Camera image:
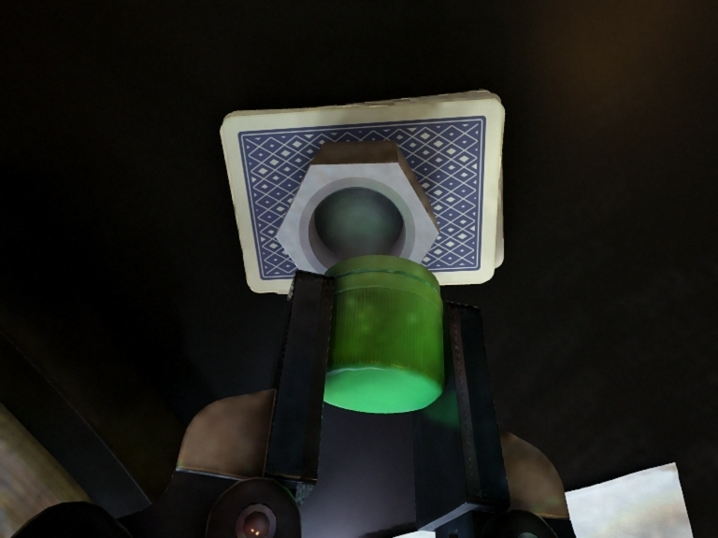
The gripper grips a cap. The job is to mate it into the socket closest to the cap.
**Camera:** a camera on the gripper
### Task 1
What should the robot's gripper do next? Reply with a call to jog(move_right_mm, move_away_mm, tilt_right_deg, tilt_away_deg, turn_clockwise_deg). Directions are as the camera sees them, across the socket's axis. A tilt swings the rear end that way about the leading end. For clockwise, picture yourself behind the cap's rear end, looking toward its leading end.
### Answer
jog(-6.2, 0.2, 0, -32, 0)
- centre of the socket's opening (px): (356, 234)
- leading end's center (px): (379, 289)
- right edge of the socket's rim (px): (405, 237)
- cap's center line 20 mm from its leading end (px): (376, 380)
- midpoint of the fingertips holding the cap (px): (376, 313)
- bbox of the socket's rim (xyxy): [308, 186, 405, 279]
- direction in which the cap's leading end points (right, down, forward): [0.06, -0.83, 0.56]
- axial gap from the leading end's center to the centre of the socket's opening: 33 mm
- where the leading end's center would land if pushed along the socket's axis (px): (379, 235)
